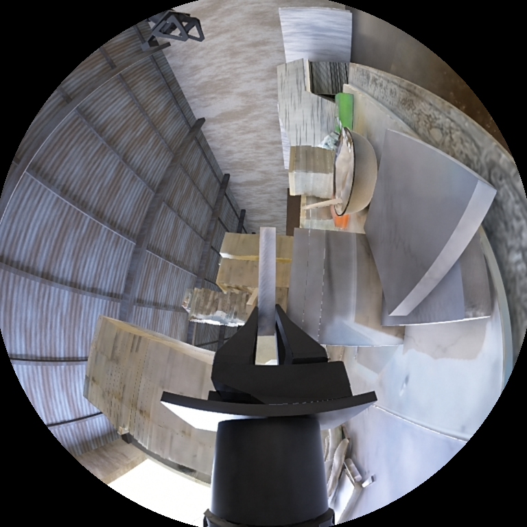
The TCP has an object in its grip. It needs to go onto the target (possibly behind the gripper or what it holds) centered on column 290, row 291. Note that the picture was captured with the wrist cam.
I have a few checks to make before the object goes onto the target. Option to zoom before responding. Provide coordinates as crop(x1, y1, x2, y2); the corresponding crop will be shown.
crop(130, 170, 360, 400)
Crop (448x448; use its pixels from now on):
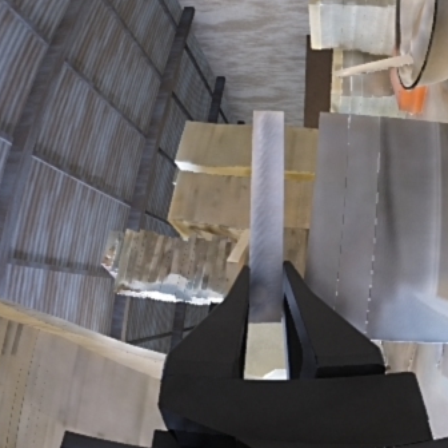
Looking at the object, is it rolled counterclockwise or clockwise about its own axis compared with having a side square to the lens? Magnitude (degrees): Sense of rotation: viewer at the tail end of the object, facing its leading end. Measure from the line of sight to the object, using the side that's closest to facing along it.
Counterclockwise, 7°
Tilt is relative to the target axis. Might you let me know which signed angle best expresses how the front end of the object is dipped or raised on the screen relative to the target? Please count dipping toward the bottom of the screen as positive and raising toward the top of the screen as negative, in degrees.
-5°
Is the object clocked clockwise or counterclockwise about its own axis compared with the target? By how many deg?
Clockwise, 3°
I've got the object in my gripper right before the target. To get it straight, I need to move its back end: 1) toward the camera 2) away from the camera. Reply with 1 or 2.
2
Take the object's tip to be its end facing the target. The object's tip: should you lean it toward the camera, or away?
toward
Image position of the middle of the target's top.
[311, 235]
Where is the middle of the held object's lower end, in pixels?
[276, 224]
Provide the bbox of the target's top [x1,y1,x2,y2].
[295, 110, 319, 335]
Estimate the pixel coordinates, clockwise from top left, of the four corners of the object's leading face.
[283, 107], [281, 323], [270, 303], [272, 164]
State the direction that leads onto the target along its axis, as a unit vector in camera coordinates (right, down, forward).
[0.98, 0.08, -0.18]
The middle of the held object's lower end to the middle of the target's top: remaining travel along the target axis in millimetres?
21.4 mm
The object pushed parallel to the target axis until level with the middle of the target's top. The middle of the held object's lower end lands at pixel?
[312, 227]
